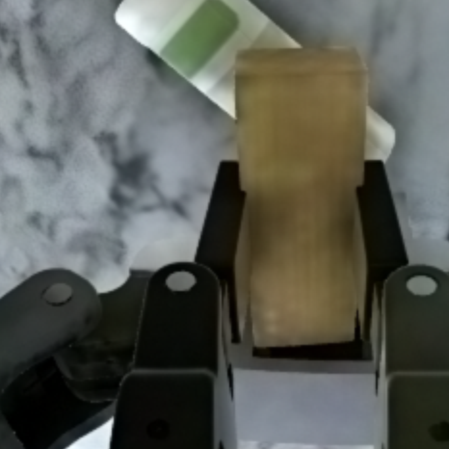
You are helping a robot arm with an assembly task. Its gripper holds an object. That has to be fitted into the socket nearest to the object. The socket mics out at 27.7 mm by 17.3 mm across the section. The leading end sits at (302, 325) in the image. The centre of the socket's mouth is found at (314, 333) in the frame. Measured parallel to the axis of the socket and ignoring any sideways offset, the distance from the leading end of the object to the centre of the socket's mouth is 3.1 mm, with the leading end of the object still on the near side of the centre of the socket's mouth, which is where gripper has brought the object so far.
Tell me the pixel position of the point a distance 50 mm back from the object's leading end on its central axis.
(299, 166)
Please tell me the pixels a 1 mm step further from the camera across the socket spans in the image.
2.7
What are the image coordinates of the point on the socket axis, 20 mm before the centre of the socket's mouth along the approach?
(313, 280)
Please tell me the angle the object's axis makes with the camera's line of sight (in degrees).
42.3 deg
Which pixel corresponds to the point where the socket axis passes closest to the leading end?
(313, 325)
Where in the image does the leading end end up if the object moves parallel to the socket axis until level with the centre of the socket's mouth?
(302, 332)
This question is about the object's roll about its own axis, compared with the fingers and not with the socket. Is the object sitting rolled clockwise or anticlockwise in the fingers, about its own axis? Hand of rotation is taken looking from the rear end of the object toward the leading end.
anticlockwise
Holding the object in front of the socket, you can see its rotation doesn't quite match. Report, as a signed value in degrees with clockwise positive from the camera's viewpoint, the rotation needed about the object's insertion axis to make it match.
+8.7 degrees
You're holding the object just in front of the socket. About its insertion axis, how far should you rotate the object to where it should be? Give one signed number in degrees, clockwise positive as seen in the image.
+8.7°
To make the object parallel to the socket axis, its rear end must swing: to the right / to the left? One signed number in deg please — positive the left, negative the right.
0.6
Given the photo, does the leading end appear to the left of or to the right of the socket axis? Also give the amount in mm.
left, 3.1 mm
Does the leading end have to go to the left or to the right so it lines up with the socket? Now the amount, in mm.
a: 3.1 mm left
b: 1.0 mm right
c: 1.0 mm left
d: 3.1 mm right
d
